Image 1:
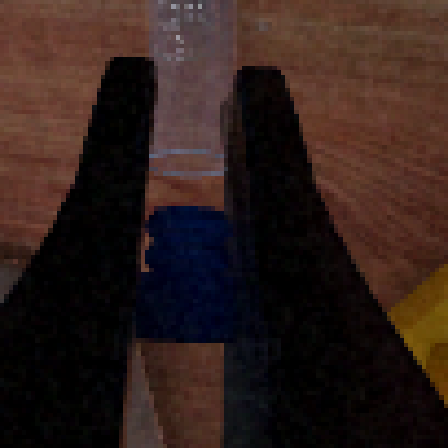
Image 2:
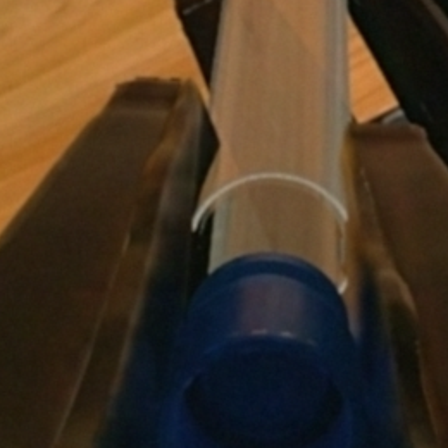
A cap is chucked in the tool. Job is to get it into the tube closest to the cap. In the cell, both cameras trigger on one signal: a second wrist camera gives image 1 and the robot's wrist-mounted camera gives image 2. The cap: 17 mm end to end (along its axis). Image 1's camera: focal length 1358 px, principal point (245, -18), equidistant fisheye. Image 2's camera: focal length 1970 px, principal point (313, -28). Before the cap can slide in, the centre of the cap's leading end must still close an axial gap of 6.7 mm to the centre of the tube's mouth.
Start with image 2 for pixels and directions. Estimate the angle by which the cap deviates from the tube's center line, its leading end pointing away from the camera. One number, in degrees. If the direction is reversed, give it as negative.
6

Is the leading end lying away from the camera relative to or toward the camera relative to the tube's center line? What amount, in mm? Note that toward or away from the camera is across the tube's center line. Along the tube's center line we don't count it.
away, 1.6 mm

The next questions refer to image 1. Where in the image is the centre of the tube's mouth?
(188, 164)

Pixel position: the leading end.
(189, 211)

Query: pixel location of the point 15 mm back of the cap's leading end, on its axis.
(185, 327)

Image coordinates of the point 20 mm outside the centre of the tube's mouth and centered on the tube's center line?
(185, 315)

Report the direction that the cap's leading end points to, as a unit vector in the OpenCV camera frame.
[0.02, -0.96, 0.29]

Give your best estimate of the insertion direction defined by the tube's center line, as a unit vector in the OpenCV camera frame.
[0.01, -0.92, 0.39]

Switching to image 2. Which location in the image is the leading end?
(268, 318)

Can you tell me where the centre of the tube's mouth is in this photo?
(272, 249)

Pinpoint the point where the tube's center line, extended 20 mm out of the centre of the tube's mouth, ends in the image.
(263, 406)

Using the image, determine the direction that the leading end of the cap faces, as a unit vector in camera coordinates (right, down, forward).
[0.00, -0.25, 0.97]

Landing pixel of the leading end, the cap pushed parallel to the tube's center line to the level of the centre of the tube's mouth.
(270, 270)

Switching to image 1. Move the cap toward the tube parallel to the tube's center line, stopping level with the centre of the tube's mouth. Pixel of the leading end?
(190, 161)

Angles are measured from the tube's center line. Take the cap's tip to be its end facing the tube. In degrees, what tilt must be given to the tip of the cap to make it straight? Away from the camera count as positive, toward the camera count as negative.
+6°
